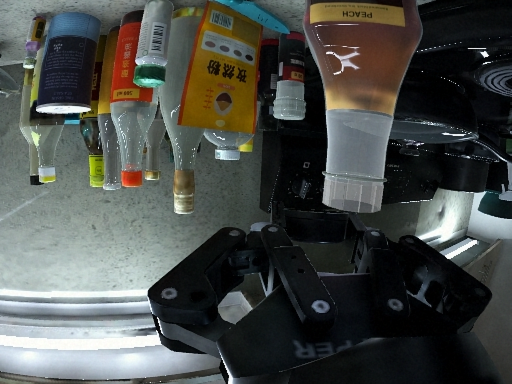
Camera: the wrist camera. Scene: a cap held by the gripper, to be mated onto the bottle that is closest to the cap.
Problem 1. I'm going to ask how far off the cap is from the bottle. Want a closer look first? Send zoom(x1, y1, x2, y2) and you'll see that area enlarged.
zoom(230, 120, 420, 310)
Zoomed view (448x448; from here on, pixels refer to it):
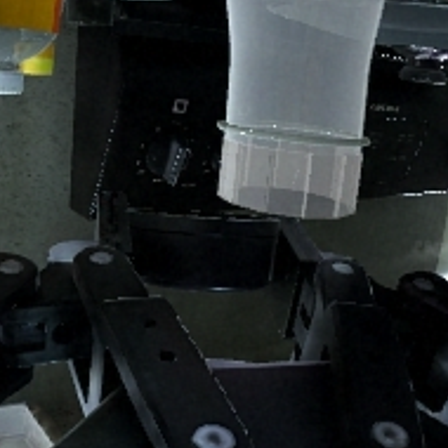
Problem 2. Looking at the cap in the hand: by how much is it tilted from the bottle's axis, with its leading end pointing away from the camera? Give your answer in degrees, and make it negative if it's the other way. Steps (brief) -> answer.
Leading end at (201, 213)
10 mm back along its center line: (198, 251)
If it were straight, that would be at (196, 250)
The difference has a component of 2.1 px closer to the camera
At about 1.14 px/mm, that's 2.1 / 1.14 = 1.8 mm
Its back end leans asin(1.8 / 10) = 10° that way, so its leading end points farther from the camera
Answer: 10
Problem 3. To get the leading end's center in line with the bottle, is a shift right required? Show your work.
Leading end at (201, 213), bottle at (286, 200)
Gap along the axis ≈ 6.4 mm
Pushed straight on, it lands at (203, 189)
Its miss has a component of 83.7 px left
Scale that way ≈ 3.88 px/mm
Offset = 83.7 / 3.88 = 21.6 mm
Answer: Yes
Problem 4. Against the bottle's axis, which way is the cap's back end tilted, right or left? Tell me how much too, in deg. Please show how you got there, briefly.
Leading end at (201, 213)
10 mm back along its center line: (198, 251)
If it were straight, that would be at (196, 250)
The difference has a component of 2.2 px right
At about 3.78 px/mm, that's 2.2 / 3.78 = 0.6 mm
Its back end leans asin(0.6 / 10) = 3° that way, so its leading end points left
Answer: Right, 3 degrees
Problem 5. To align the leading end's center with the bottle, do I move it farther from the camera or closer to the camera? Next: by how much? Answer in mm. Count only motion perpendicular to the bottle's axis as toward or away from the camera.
Unclear from this view: somewhere between 11.0 mm closer and 1.0 mm farther. A closer look or another angle would help.
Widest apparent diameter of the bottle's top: 137 px
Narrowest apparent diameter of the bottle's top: 28 px
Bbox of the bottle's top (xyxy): [218, 185, 354, 218]
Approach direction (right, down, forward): [0.06, -0.98, -0.18]
